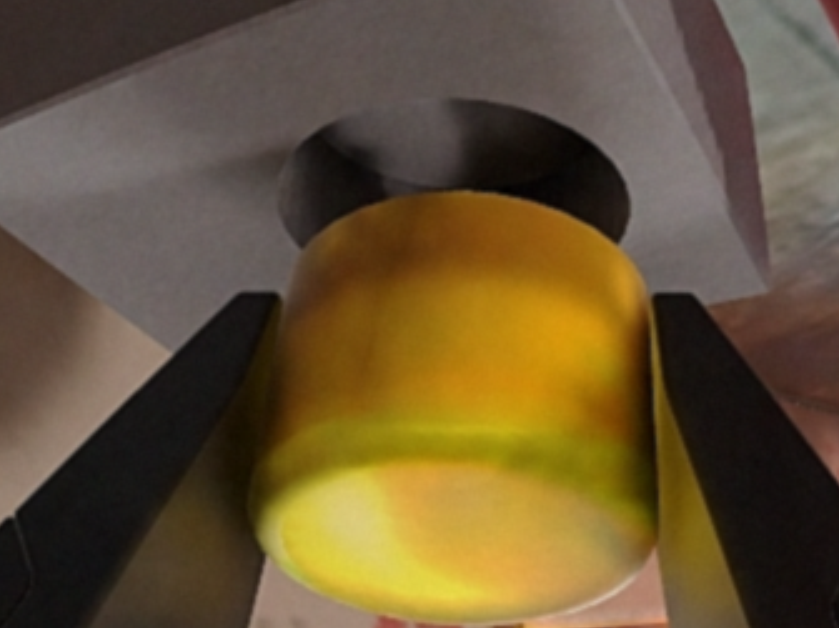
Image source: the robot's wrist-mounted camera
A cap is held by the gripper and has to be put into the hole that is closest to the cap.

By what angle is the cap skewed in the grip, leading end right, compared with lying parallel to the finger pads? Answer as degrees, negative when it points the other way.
0
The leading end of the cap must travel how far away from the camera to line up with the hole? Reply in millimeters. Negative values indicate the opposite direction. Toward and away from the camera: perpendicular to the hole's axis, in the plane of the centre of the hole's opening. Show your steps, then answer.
Leading end at [468, 301], hole at [452, 213]
Gap along the axis ≈ 10.2 mm
Pushed straight in, it lands at [471, 212]
Its miss has a component of 1.4 px closer to the camera
Scale that way ≈ 5.82 px/mm
Offset = 1.4 / 5.82 = 0.2 mm
So: 0.2
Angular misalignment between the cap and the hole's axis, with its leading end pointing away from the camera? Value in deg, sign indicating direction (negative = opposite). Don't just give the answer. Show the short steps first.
Leading end at [468, 301]
20 mm back along its center line: [455, 486]
If it were straight, that would be at [459, 499]
The difference has a component of 11.4 px closer to the camera
At about 4.36 px/mm, that's 11.4 / 4.36 = 2.6 mm
Its back end leans asin(2.6 / 20) = 7° that way, so its leading end points farther from the camera
So: 7
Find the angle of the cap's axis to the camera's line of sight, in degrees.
51°
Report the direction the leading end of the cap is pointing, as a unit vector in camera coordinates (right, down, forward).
[0.06, -0.78, 0.62]
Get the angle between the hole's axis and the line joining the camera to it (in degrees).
55°
